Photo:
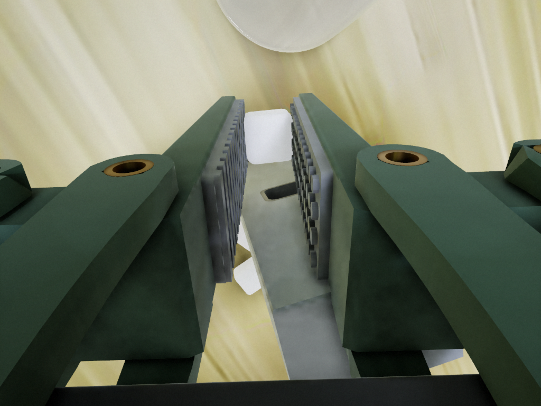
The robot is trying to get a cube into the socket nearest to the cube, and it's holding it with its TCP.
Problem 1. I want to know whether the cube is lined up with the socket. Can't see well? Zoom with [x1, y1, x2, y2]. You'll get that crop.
[220, 50, 390, 220]
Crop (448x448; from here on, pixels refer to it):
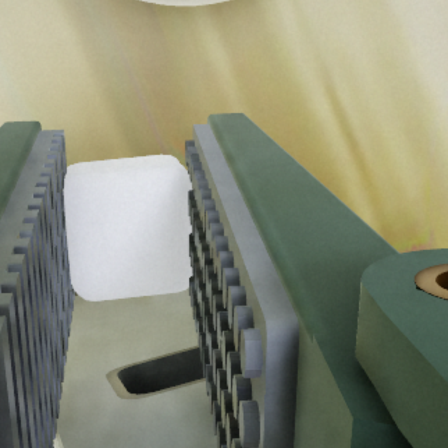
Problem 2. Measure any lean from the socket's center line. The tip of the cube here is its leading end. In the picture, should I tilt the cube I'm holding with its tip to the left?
No
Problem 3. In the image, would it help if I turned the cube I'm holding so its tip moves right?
Yes
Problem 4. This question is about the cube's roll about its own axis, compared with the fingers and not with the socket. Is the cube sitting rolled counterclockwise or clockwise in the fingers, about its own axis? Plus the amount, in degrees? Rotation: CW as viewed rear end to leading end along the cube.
Counterclockwise, 6°
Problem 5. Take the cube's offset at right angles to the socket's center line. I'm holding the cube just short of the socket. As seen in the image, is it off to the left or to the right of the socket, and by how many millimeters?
To the left, 5 mm
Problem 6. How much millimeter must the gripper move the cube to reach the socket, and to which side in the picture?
5 mm to the right
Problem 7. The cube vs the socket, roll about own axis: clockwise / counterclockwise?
Clockwise
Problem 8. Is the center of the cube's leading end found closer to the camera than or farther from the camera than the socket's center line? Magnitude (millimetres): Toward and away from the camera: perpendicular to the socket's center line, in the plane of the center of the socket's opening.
Closer, 2 mm
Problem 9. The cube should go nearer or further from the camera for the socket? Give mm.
Further, 2 mm.
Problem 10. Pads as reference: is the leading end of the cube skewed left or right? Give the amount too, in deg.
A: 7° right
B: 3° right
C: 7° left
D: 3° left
B
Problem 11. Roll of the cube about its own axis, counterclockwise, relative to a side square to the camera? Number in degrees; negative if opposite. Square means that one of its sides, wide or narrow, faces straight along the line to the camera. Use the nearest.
5
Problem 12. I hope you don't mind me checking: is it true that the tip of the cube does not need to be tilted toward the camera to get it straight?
No
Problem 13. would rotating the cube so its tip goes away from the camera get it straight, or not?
no
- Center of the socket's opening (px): (186, 366)
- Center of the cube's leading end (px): (133, 287)
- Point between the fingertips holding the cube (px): (127, 216)
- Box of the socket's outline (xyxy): [118, 340, 259, 394]
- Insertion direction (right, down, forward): [0.22, 0.93, 0.31]
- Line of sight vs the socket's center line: 74°
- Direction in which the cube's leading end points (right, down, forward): [0.08, 0.91, 0.41]
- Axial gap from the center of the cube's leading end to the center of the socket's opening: 13 mm
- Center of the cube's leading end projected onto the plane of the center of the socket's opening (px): (153, 377)
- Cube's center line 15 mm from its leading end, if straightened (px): (106, 174)
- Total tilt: 10°
